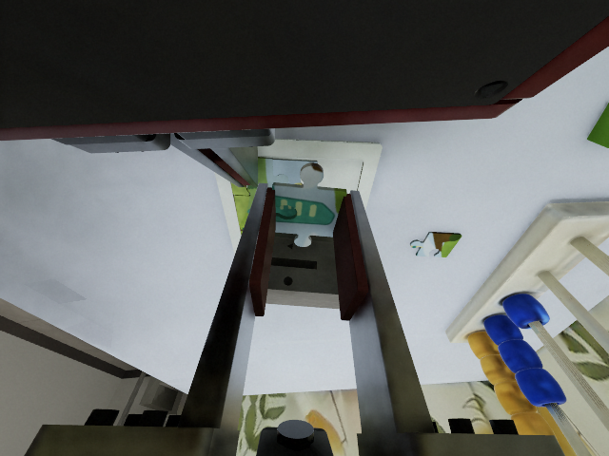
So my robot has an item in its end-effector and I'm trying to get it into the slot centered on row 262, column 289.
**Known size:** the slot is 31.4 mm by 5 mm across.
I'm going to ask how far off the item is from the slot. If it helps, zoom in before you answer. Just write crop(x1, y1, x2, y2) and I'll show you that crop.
crop(220, 110, 390, 280)
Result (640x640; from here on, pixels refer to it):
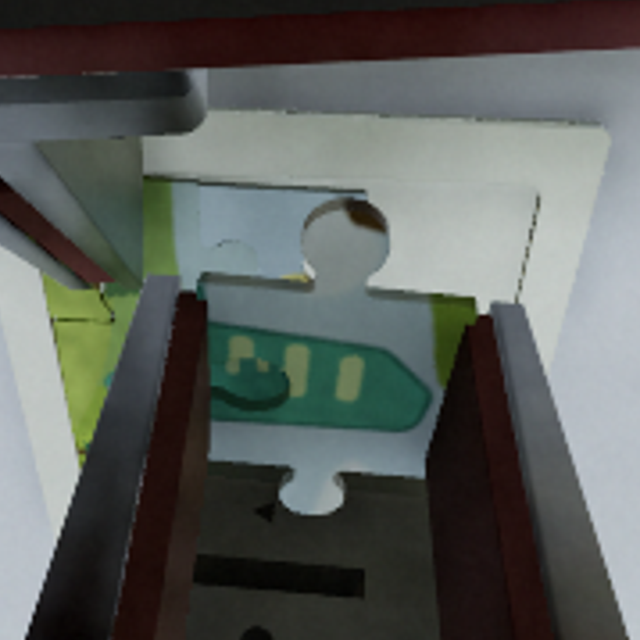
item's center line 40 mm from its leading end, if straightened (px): (360, 310)
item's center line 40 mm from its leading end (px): (340, 280)
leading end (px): (309, 509)
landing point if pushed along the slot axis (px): (294, 566)
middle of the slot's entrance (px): (262, 574)
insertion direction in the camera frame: [-0.13, 0.54, 0.83]

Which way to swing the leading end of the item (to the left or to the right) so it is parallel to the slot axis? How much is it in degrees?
left, 4°

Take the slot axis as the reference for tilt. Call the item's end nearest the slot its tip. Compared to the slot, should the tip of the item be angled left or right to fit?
Left.

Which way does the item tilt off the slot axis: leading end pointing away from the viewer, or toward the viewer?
toward

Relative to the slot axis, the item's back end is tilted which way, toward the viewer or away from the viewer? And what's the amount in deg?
away, 5°
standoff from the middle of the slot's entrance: 18 mm
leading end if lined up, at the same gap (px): (272, 517)

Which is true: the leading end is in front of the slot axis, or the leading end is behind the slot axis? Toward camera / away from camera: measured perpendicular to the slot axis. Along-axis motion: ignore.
behind

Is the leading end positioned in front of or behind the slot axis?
behind
